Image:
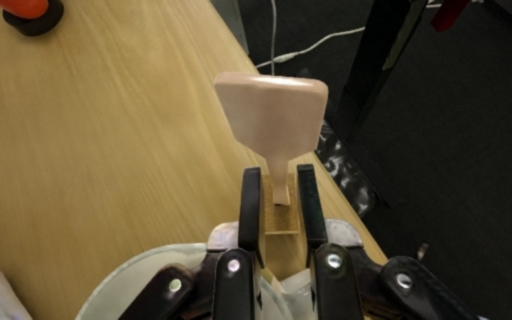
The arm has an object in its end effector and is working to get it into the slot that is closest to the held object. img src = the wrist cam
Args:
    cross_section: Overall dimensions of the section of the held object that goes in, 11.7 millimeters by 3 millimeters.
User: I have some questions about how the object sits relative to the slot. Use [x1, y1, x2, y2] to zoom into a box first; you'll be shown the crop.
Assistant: [230, 140, 330, 240]
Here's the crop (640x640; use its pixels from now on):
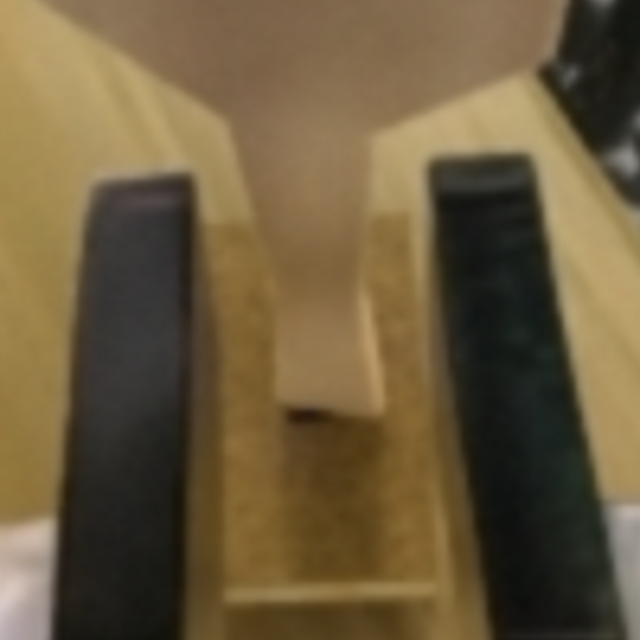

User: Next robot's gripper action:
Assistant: Roll the object 12 degrees anticlockwise, as seen from its top. Then guide it straight in.

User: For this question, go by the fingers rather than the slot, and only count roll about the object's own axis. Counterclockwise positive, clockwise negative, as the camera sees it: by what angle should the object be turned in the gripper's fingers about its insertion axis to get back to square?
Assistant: 12°

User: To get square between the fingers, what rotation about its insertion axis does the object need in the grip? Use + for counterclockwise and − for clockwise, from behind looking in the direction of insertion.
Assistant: 12°

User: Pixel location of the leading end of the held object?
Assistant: (331, 399)

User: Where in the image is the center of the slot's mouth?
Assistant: (331, 402)

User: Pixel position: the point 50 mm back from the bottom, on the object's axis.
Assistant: (321, 309)

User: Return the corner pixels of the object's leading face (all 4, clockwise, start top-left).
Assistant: (285, 378), (381, 393), (377, 420), (281, 405)

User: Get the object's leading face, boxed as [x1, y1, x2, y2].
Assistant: [281, 378, 381, 420]

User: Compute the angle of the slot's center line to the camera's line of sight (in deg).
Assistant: 9 degrees

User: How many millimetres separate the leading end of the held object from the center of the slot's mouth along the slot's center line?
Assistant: Unclear when looking along the axis: roughly 0 to 18 mm. A side view would help.

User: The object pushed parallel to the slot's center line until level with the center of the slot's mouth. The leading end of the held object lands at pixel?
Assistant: (332, 403)
